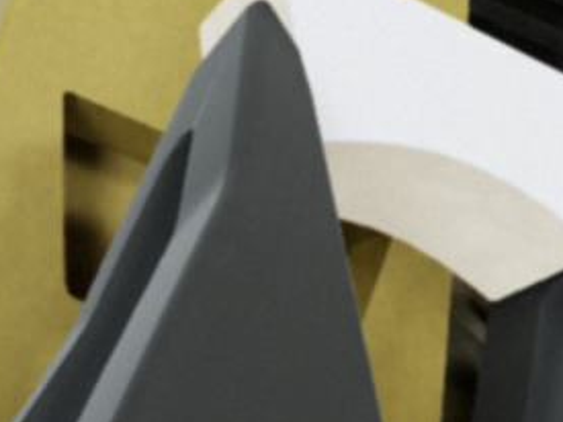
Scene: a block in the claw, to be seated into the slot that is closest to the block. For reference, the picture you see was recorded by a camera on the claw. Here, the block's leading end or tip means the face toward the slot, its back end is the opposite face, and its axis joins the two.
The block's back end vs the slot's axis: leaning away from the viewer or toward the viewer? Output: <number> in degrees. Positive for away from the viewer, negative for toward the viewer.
0
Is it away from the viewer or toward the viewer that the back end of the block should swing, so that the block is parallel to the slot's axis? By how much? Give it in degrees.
0°
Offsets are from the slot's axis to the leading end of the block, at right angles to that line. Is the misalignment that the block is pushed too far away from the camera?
Yes
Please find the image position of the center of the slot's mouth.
(226,251)
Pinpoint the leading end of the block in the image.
(375,178)
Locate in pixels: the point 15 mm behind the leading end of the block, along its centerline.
(457,123)
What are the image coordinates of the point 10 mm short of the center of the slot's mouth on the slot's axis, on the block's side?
(268,231)
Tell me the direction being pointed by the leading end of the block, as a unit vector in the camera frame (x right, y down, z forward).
[-0.56, 0.42, 0.71]
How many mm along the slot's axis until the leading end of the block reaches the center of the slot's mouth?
24.6 mm
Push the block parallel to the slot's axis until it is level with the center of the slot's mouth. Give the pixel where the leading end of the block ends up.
(261,234)
